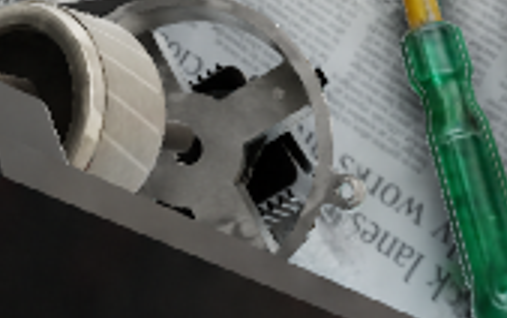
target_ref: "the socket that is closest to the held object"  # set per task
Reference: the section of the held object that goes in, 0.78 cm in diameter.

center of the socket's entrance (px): (187, 149)
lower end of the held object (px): (180, 137)
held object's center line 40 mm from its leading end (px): (88, 120)
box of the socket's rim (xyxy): [172, 133, 202, 164]
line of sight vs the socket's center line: 16 degrees
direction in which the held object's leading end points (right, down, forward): [0.55, 0.28, 0.79]
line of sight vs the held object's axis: 32 degrees

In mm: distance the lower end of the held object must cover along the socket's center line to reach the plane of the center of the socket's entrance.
Unclear from this far: roughly 0 to 29 mm. A closer look would help.
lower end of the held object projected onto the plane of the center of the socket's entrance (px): (188, 141)
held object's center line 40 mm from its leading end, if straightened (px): (133, 116)

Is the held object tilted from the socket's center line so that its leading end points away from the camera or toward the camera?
toward

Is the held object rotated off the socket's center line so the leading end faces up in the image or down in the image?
up

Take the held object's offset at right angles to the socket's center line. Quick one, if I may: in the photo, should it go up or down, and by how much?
Down, 1.9 mm

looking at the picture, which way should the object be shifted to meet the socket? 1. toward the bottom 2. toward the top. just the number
1
